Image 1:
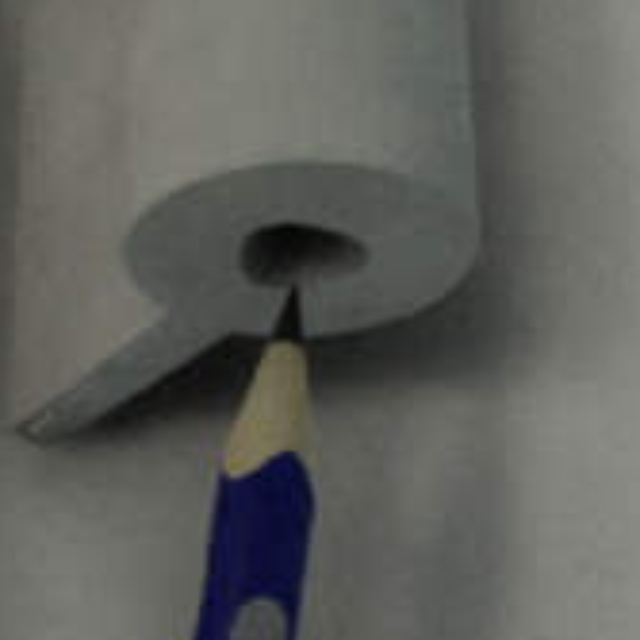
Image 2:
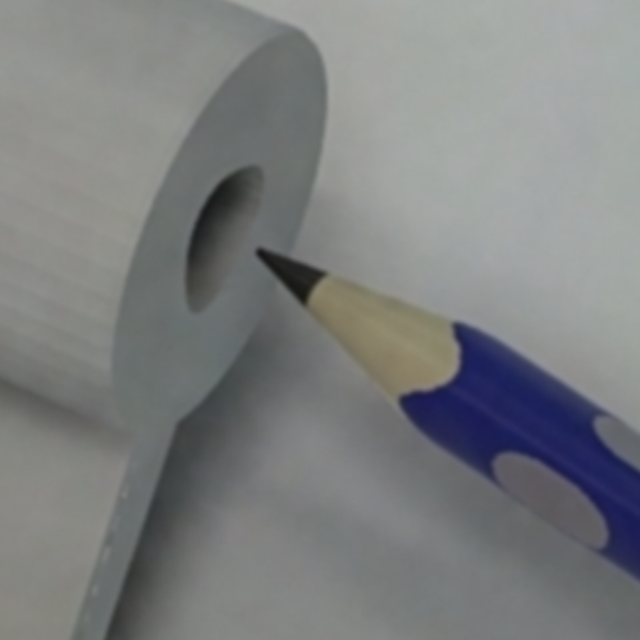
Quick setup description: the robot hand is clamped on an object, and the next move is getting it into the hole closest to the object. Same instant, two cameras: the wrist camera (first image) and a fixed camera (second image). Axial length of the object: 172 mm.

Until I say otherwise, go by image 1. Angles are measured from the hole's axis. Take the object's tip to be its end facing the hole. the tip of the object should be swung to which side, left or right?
left
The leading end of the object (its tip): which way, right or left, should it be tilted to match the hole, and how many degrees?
Left, 9.8°
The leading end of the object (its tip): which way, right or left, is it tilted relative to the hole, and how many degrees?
Right, 9.8°
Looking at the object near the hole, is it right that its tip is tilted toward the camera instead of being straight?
Yes
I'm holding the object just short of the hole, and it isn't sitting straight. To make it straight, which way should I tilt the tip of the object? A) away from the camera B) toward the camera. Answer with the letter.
A
